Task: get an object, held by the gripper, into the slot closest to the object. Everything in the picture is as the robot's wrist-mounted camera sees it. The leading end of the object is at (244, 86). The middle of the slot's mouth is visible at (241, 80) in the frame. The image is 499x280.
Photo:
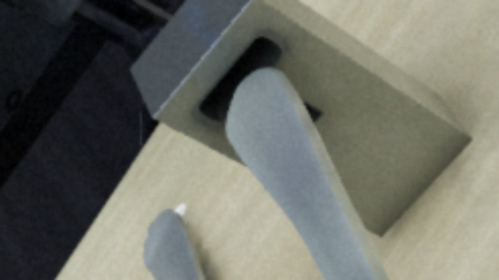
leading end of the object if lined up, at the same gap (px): (245, 87)
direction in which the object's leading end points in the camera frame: [-0.41, -0.63, 0.66]
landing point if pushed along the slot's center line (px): (240, 78)
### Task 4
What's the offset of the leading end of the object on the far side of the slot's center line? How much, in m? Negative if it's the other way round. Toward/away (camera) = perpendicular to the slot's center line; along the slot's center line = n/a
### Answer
-0.0006
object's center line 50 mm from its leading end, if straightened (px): (320, 220)
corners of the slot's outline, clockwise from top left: (259, 33), (287, 50), (223, 125), (195, 110)
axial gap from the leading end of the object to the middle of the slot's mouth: 0.0032 m
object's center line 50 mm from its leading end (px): (327, 226)
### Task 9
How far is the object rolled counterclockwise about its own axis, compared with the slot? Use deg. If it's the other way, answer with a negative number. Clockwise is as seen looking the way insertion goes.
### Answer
7
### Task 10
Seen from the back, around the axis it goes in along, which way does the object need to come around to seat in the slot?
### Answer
Clockwise
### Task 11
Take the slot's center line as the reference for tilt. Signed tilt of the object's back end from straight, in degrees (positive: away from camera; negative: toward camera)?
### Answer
+3°
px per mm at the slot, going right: 4.3
